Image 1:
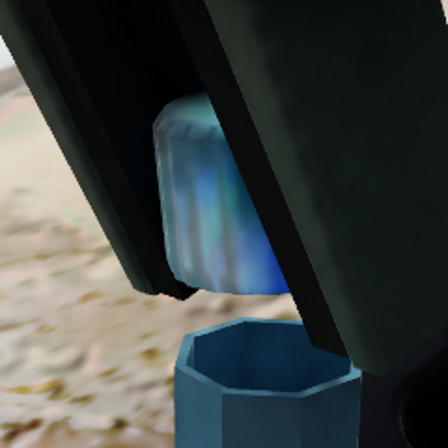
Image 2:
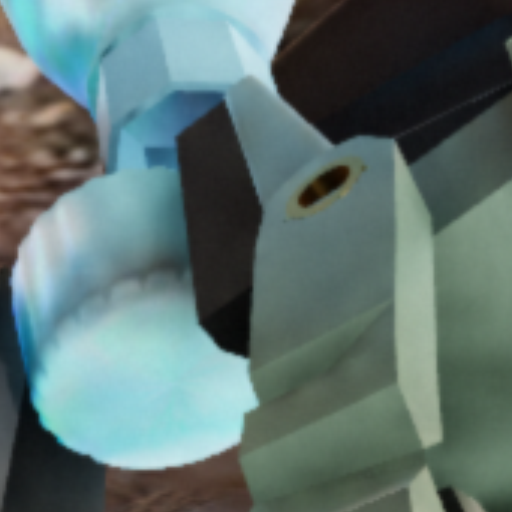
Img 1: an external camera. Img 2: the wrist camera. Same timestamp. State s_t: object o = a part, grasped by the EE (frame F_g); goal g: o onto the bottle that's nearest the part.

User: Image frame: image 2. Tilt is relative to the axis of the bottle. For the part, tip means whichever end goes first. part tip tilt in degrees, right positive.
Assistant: -6
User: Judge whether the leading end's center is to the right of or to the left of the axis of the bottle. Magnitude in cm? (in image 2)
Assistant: 1.04 cm left
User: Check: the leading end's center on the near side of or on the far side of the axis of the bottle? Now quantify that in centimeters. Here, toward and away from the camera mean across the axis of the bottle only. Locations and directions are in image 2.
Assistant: 0.10 cm to the far side
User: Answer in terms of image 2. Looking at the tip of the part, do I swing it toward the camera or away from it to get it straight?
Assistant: Toward
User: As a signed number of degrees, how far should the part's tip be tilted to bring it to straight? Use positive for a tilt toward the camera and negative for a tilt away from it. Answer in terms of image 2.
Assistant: +6°
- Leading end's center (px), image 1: (295, 255)
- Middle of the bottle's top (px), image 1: (270, 355)
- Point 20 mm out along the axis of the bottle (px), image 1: (273, 215)
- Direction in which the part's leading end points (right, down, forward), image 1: [0.11, 0.93, 0.36]
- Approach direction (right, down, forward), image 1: [-0.01, 0.90, 0.44]
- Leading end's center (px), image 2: (137, 272)
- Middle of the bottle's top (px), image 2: (196, 156)
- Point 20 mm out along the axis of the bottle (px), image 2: (221, 259)
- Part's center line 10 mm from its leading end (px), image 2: (154, 325)
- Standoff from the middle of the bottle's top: 1.85 cm
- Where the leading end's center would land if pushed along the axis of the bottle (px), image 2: (123, 176)
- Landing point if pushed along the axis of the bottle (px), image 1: (291, 388)
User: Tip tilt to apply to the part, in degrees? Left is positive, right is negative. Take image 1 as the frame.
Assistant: +7°
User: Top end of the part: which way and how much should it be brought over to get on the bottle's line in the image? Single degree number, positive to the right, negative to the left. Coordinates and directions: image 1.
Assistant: 7°
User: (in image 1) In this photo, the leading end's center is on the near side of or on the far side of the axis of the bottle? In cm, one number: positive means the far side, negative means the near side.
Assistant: -1.01
